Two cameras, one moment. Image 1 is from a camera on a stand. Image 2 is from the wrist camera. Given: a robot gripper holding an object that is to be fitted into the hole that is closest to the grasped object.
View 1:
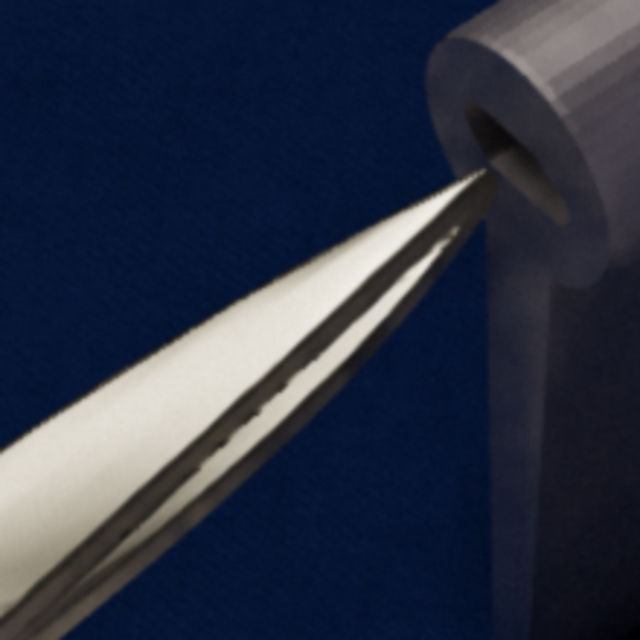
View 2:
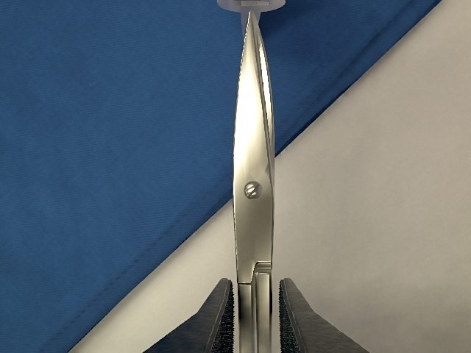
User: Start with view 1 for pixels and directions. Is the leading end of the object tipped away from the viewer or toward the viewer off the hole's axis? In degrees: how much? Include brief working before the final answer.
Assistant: If it were straight, the object would be seen about 65° from end-on
It's seen about 72° from end-on
Its tail end leans 72 - 65 = 7° away from the viewer, so its leading end points toward the viewer
Answer: toward, 7°
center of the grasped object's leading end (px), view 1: x=495, y=178
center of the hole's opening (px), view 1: x=516, y=163
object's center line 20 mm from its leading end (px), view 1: x=242, y=375
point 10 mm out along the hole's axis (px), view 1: x=388, y=245
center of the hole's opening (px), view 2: x=251, y=3
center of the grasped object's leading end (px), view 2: x=251, y=10
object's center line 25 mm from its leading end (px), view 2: x=253, y=107
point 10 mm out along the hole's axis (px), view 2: x=251, y=42
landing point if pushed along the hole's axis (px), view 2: x=251, y=3
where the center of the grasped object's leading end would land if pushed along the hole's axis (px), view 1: x=517, y=164
